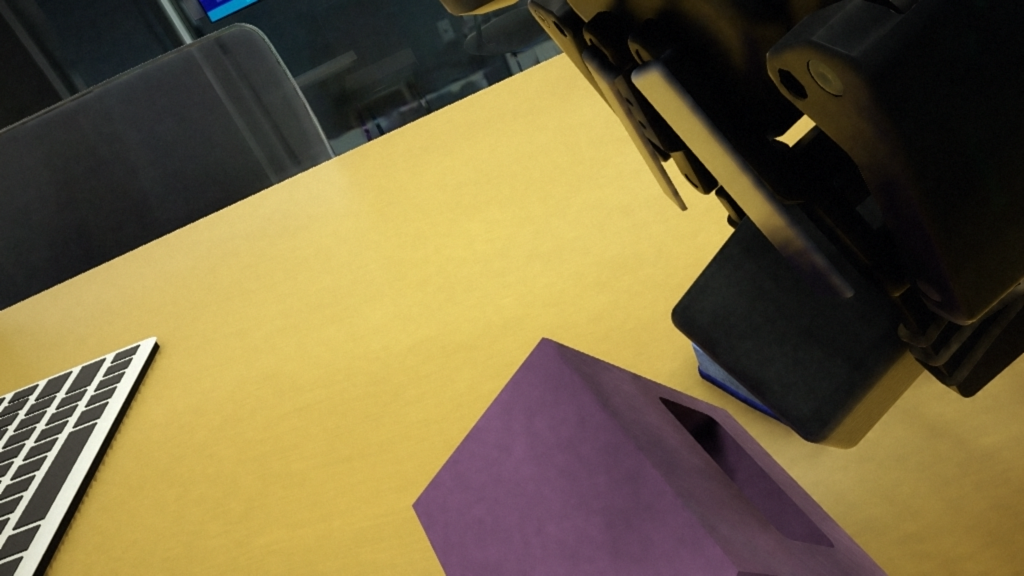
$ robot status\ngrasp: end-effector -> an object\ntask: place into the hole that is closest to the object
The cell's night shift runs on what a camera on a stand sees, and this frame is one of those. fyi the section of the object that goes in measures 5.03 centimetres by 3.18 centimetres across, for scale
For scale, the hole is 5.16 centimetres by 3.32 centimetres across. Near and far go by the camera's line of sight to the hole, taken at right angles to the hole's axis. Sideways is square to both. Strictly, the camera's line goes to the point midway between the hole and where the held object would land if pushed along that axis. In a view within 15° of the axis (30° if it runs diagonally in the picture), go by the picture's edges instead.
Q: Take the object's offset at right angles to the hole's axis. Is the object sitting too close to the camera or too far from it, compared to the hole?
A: Too close

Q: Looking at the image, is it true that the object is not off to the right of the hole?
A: Yes

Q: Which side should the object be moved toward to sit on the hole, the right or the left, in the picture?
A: right
